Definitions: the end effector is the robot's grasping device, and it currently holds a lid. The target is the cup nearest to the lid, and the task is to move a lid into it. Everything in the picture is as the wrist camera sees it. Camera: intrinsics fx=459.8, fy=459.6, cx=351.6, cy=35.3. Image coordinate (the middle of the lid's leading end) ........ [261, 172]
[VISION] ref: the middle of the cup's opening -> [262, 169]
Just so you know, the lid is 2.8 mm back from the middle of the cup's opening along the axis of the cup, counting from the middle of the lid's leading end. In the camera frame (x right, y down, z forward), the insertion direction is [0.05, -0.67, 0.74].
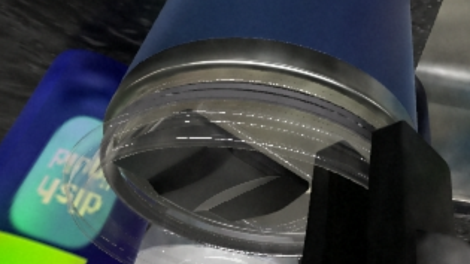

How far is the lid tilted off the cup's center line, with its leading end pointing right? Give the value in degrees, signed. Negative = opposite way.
0

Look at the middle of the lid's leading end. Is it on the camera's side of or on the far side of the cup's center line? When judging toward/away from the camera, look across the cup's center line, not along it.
camera's side

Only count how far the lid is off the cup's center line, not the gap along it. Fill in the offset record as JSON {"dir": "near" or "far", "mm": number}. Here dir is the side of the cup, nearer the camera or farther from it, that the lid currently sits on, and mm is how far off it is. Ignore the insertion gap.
{"dir": "near", "mm": 3.6}

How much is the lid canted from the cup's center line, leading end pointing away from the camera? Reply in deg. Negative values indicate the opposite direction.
0
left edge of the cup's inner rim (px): [112, 142]
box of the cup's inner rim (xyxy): [112, 71, 406, 234]
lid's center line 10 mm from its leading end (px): [254, 205]
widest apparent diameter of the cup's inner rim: 297 px
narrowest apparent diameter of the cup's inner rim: 157 px
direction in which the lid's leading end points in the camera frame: [0.05, -0.67, 0.74]
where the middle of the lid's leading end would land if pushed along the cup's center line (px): [263, 163]
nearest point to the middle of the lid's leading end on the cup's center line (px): [260, 178]
